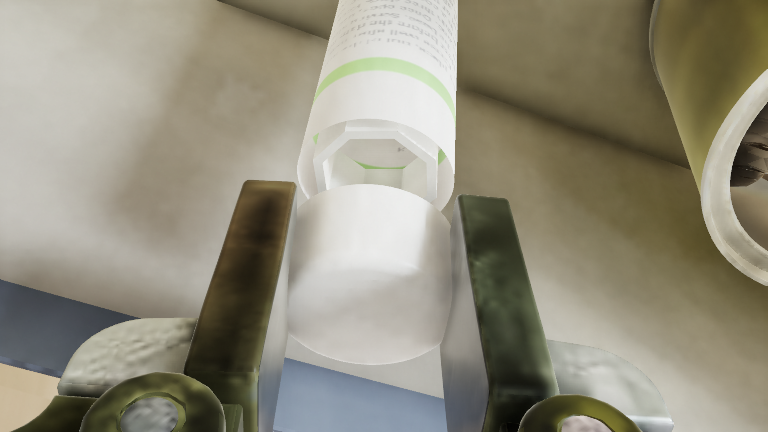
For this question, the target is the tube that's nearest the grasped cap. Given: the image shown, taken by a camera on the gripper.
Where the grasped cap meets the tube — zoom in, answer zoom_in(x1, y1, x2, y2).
zoom_in(180, 20, 510, 350)
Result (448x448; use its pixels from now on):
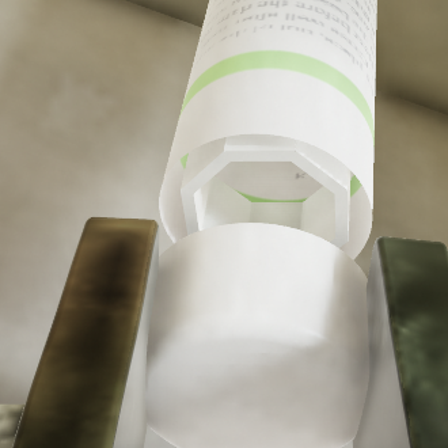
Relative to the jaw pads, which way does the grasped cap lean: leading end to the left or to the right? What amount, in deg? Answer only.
right, 1 deg
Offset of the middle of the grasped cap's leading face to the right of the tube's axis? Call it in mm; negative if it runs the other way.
0.4
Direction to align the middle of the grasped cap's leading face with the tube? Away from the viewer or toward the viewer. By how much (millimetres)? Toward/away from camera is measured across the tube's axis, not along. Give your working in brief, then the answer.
Leading end at [259, 303], tube at [265, 216]
Gap along the axis ≈ 9.2 mm
Pushed straight on, it lands at [265, 245]
Its miss has a component of 28.6 px away from the viewer
Scale that way ≈ 6.51 px/mm
Offset = 28.6 / 6.51 = 4.4 mm
Final answer: toward, 4.4 mm
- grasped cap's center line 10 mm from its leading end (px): [254, 375]
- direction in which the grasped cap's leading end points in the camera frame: [0.04, -0.70, 0.71]
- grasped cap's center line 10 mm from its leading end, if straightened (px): [251, 374]
